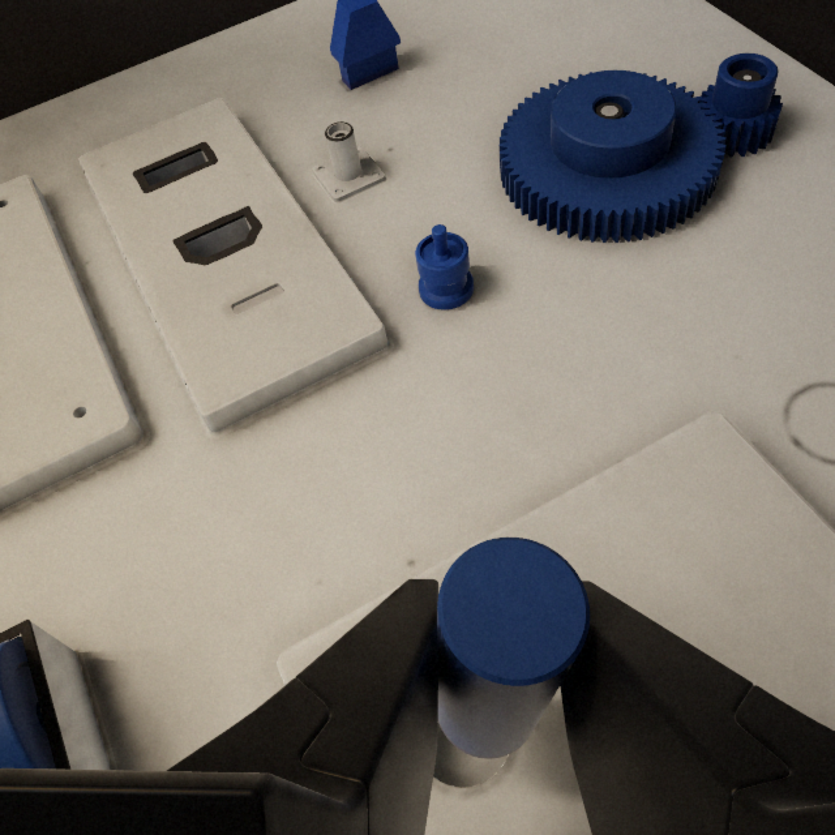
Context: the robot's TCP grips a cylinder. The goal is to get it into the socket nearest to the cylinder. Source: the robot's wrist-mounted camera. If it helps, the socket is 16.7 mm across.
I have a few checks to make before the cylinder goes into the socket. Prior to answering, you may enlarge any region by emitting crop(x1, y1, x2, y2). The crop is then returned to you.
crop(300, 505, 630, 835)
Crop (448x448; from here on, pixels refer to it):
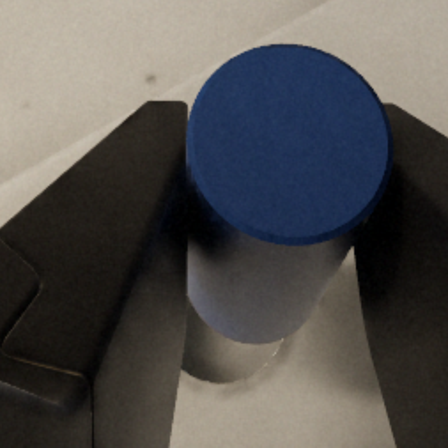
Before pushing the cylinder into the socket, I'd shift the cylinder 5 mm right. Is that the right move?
Not yet. That move goes the wrong way. Tilt the cylinder's rear end 6° left and 3° toward the top of the picture, pivoting on its leading end. Shift the cylinder 5 mm left. Then guide it straight in.
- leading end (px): (252, 270)
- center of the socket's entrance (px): (220, 312)
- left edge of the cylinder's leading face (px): (183, 271)
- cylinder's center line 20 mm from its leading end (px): (264, 228)
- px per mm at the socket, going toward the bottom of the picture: 8.0
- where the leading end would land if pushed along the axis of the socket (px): (259, 309)
